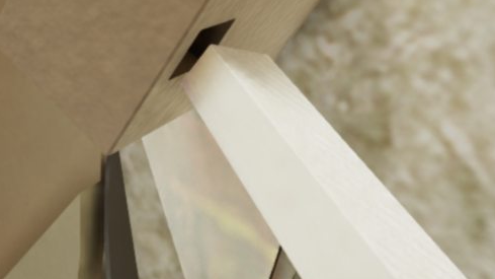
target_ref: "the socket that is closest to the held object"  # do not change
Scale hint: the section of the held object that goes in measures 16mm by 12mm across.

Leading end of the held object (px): [223, 67]
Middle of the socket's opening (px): [203, 48]
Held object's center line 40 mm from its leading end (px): [353, 245]
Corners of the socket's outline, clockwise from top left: [200, 30], [236, 18], [205, 64], [167, 80]
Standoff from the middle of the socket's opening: 5.5 mm
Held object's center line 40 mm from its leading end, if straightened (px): [403, 216]
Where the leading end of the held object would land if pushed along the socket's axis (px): [201, 49]

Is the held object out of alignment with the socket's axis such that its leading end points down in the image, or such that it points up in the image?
Up

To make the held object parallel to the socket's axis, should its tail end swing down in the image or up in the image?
Up

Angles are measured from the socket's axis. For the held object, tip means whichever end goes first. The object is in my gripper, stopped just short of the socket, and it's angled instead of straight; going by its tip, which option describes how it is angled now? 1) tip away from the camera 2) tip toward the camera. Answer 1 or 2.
1

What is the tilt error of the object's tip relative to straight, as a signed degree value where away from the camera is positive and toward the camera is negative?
+25°
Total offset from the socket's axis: 0.4 mm
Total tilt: 27°
